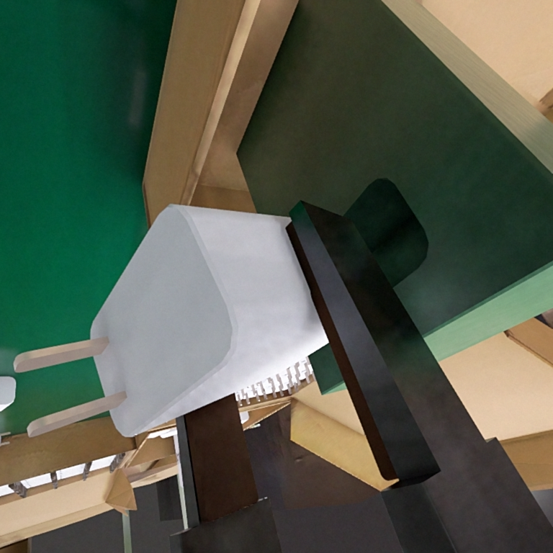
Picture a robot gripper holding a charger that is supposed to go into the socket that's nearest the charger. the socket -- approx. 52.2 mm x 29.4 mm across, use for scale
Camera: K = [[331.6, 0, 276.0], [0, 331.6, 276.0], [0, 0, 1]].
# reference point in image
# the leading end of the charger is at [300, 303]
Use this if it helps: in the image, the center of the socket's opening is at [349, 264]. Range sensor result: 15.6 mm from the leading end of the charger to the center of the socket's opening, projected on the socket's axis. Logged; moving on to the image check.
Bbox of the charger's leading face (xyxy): [241, 222, 383, 371]
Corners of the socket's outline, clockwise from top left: [383, 166], [439, 252], [322, 342], [295, 272]
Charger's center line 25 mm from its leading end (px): [238, 316]
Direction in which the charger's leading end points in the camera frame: [0.66, -0.06, 0.75]
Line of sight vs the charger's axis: 38°
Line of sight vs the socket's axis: 47°
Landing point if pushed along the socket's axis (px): [339, 301]
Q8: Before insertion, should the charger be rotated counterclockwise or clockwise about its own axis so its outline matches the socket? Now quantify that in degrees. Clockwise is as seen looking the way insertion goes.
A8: 1° counterclockwise
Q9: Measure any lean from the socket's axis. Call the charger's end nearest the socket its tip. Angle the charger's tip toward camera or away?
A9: toward
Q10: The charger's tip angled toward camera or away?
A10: away
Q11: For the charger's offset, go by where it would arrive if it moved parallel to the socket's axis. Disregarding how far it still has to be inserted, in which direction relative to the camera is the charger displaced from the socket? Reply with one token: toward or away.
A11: away
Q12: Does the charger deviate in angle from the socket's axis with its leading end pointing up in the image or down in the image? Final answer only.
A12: Up
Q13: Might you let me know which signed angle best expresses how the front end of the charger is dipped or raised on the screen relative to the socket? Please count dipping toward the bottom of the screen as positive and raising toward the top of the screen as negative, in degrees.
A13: -4°
